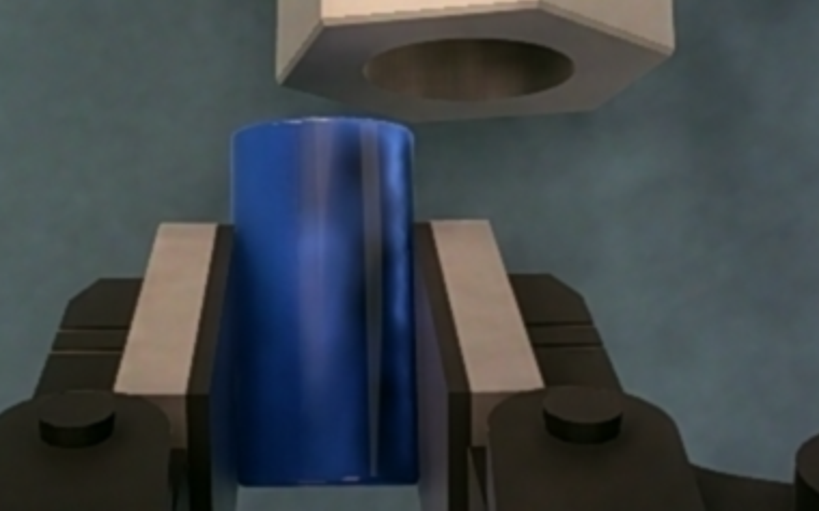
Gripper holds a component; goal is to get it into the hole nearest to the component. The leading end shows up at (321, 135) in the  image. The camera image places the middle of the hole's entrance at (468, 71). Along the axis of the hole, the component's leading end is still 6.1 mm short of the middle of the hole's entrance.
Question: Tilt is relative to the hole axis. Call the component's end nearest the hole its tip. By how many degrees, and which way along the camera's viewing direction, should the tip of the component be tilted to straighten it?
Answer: 4° away from the camera
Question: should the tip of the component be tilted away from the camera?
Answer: yes
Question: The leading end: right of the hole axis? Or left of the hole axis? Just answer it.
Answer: left
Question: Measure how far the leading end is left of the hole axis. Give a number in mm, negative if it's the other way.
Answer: +13.2
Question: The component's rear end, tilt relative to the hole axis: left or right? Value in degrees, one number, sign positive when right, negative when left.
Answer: +1
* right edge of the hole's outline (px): (575, 71)
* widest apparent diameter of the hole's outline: 212 px
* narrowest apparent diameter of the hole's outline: 63 px
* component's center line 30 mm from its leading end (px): (328, 484)
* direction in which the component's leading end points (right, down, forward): [-0.01, -0.96, 0.27]
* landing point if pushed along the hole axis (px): (322, 70)
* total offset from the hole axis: 13.2 mm
